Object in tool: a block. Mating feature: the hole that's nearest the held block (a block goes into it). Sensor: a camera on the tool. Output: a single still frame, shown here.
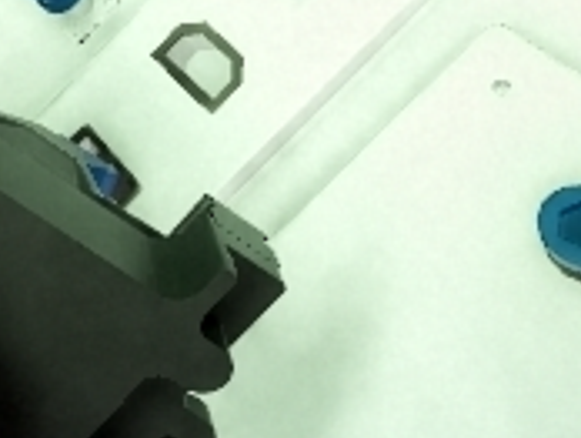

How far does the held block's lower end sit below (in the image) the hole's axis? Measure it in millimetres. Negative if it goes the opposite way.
0
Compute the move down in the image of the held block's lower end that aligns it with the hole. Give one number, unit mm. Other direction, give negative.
0
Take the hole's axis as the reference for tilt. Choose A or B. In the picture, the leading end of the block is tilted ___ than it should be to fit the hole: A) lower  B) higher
B
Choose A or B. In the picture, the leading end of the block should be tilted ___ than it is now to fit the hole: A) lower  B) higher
A
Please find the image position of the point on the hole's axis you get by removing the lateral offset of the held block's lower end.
(84, 165)
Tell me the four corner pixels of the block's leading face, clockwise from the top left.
(62, 134), (121, 172), (109, 197), (51, 158)
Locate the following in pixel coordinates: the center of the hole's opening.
(97, 171)
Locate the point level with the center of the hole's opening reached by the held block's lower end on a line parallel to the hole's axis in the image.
(97, 171)
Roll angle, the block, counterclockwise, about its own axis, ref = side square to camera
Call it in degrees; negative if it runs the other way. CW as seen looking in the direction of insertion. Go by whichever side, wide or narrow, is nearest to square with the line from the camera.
-27
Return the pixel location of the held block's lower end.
(85, 165)
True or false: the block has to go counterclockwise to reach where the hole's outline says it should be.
False.
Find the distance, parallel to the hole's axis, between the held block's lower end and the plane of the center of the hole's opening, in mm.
6 mm
